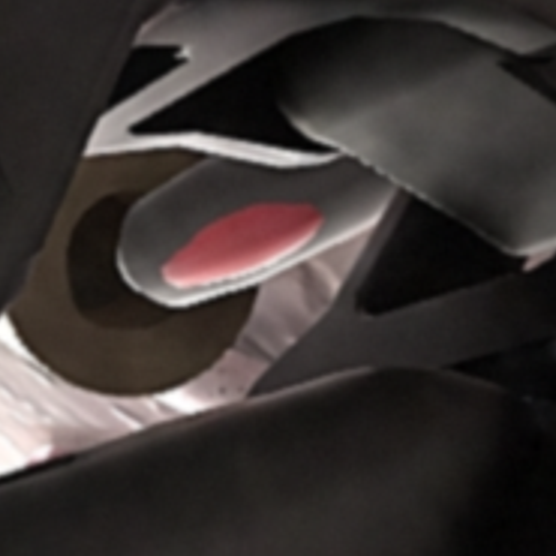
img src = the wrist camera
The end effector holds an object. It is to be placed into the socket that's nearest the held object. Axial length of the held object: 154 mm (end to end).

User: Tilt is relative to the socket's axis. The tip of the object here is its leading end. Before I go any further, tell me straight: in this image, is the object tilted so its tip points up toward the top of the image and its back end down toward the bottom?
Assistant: No
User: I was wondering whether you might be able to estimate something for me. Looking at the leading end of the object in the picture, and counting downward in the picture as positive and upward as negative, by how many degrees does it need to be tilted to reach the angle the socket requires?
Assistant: -20.0°
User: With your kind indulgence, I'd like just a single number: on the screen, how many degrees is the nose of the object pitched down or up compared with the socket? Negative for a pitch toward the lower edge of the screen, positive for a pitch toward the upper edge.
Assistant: -20.0°
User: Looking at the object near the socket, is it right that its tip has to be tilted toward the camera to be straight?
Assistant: No
